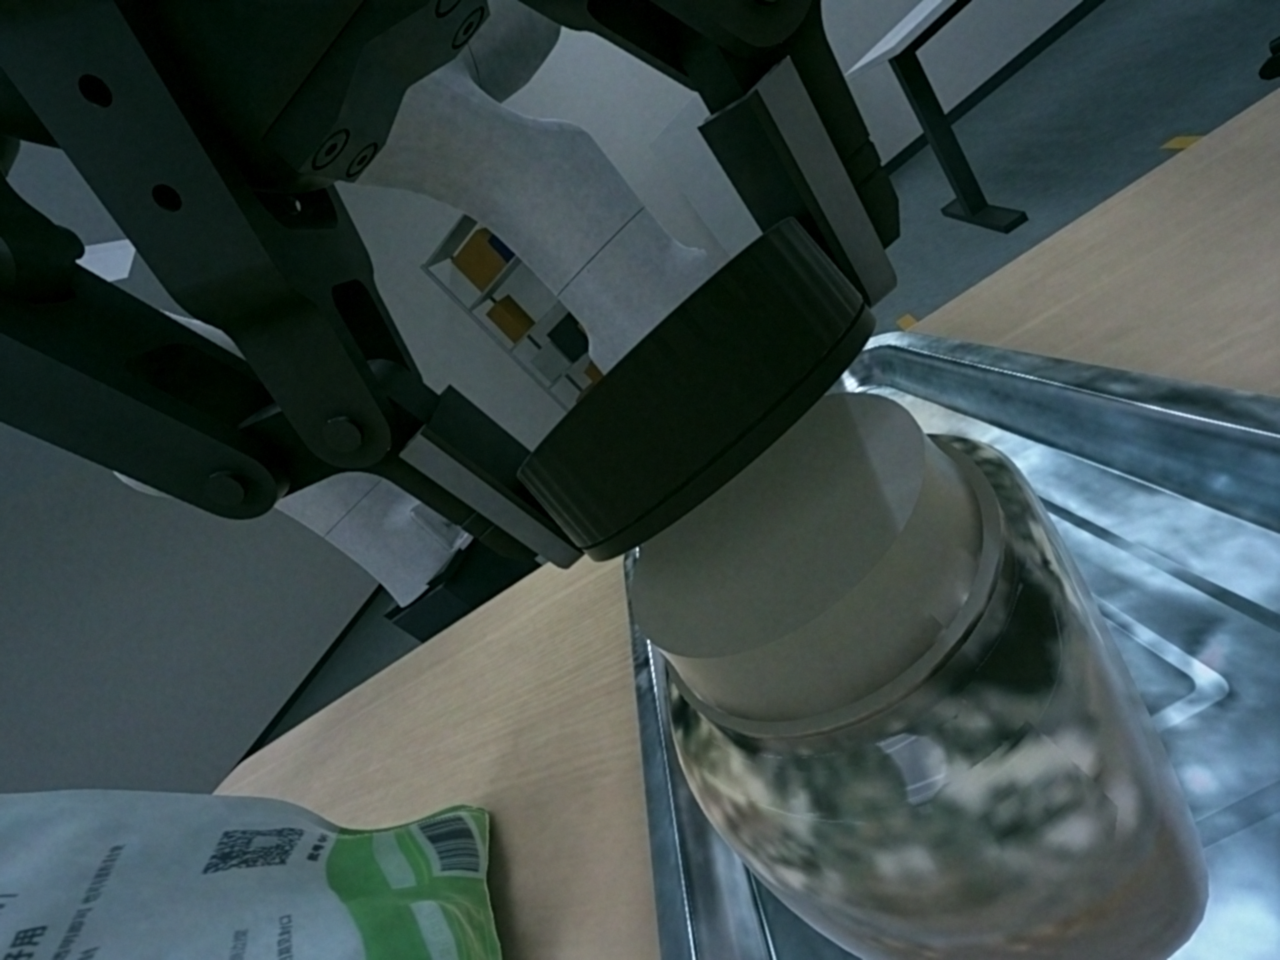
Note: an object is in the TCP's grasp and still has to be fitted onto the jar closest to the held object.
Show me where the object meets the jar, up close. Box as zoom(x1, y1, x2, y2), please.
zoom(450, 150, 990, 690)
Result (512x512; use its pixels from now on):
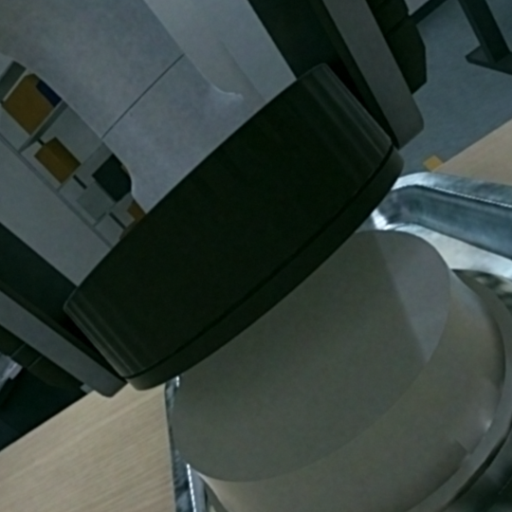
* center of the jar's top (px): [285, 339]
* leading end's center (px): [254, 275]
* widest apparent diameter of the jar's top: 329 px
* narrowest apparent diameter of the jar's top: 184 px
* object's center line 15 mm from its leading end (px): [203, 216]
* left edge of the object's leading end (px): [136, 377]
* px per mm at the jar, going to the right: 5.7
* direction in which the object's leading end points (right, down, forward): [0.67, 0.73, 0.10]
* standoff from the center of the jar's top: 8 mm
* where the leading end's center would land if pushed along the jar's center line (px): [279, 303]
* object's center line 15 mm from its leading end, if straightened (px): [204, 218]
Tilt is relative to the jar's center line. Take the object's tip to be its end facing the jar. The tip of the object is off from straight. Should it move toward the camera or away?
away
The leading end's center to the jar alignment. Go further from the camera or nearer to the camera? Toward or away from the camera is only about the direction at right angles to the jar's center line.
nearer
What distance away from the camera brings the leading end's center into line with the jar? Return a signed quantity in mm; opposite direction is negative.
-12
